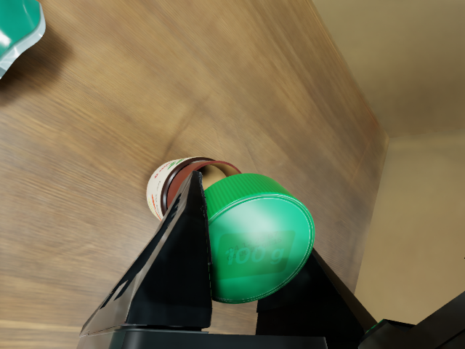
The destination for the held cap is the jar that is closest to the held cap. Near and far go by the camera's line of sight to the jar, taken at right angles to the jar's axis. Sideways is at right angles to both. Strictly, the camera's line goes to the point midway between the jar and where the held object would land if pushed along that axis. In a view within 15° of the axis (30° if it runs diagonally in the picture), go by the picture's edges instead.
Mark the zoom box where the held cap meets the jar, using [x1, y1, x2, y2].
[120, 90, 360, 330]
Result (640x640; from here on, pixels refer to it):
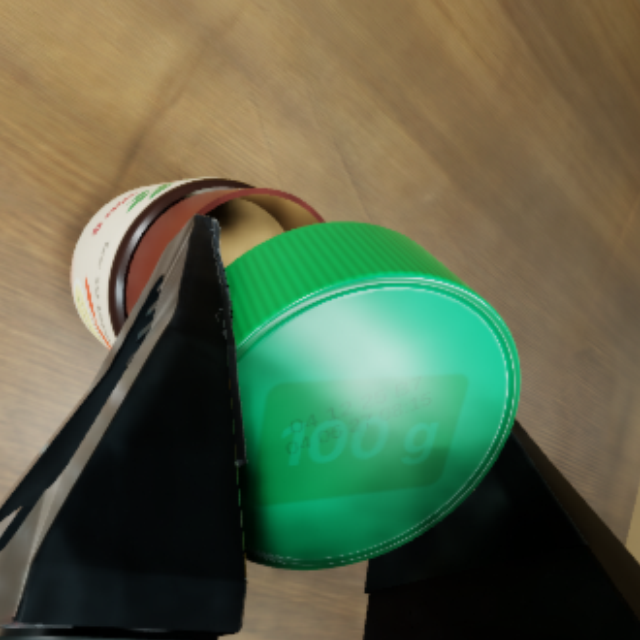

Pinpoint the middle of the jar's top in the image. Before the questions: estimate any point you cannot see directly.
(261, 298)

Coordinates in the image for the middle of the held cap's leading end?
(324, 361)

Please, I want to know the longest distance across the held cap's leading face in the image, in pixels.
304 px

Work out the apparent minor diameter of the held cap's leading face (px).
240 px

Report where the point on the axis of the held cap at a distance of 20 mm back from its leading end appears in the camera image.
(357, 422)

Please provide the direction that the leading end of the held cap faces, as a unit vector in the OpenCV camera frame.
[-0.28, -0.35, 0.90]

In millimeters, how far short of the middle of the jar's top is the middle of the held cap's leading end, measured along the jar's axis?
27.1 mm

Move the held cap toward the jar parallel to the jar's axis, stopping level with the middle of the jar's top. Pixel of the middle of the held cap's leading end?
(262, 337)

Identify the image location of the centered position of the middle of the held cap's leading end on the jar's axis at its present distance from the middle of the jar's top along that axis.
(323, 315)

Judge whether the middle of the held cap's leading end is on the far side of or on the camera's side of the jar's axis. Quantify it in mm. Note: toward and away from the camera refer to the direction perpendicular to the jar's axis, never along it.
far side, 4.2 mm

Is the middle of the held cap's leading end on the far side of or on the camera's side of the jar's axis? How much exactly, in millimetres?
far side, 4.2 mm

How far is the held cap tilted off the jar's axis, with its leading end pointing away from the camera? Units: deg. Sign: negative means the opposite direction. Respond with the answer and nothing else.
9.4

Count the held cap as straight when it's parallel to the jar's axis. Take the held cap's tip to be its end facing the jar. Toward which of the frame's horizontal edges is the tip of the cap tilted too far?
Toward the top edge
